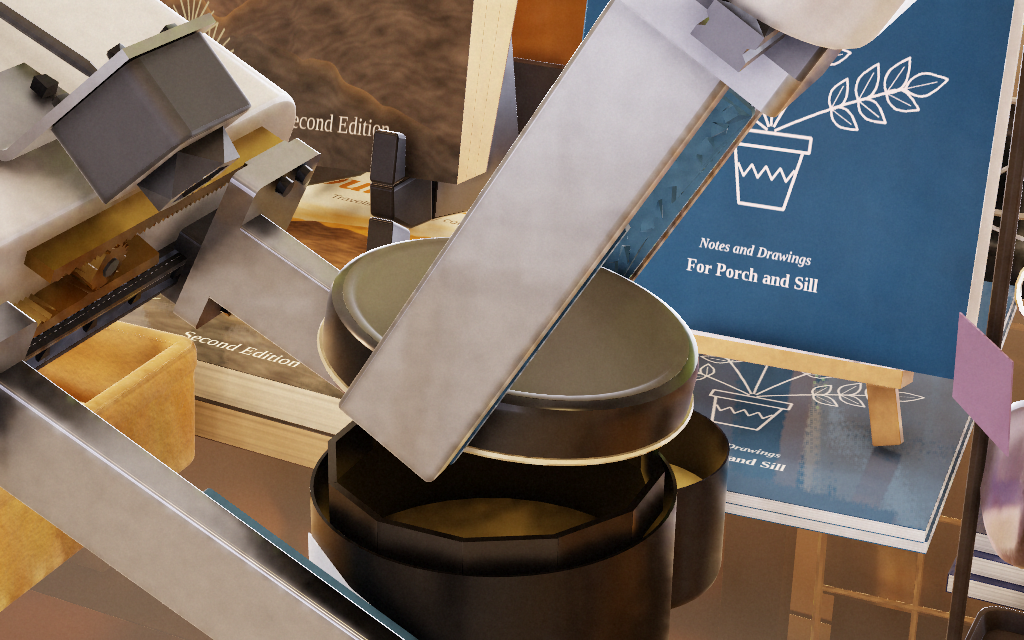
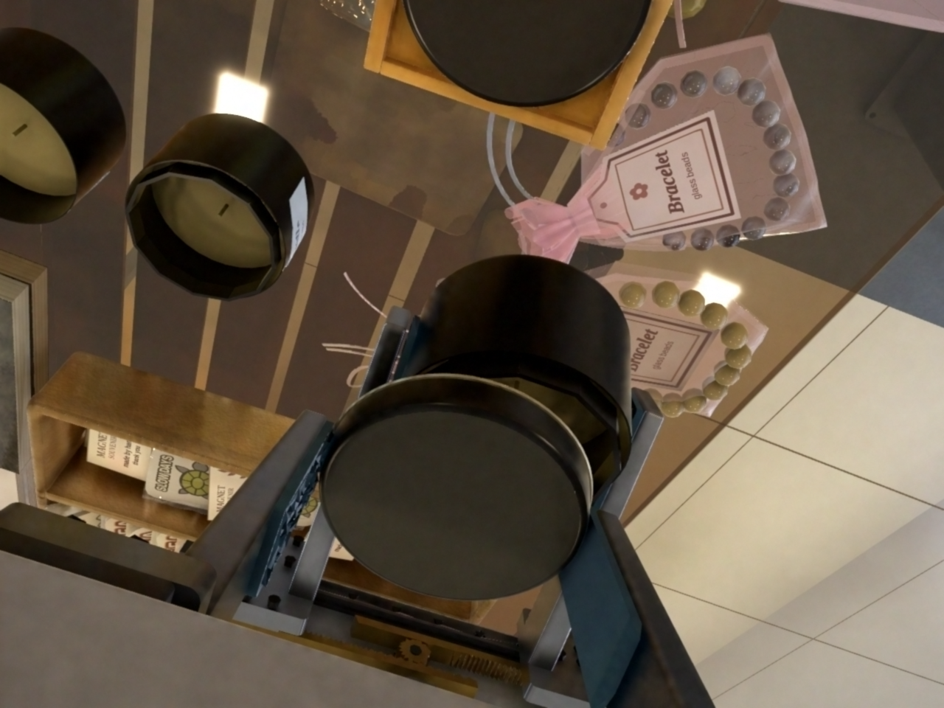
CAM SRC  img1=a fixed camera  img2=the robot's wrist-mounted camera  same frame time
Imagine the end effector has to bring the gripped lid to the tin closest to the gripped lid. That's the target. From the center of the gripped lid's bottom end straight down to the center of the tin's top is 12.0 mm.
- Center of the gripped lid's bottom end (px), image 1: (506,365)
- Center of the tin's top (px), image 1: (493,454)
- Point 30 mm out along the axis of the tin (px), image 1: (495,296)
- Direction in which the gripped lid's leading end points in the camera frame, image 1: [-0.18, 0.89, 0.43]
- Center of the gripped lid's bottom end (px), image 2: (456,483)
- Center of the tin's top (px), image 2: (505,453)
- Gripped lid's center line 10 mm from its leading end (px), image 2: (450,512)
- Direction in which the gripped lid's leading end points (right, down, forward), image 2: [0.13, -0.54, 0.83]
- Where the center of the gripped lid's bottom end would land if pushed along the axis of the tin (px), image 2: (463,446)
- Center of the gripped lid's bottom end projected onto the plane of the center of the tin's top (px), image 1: (505,426)

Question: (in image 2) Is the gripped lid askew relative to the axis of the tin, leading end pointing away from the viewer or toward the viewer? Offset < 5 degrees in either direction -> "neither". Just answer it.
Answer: Away

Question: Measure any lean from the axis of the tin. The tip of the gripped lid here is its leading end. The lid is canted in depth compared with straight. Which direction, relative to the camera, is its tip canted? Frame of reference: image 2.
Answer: Away from the camera
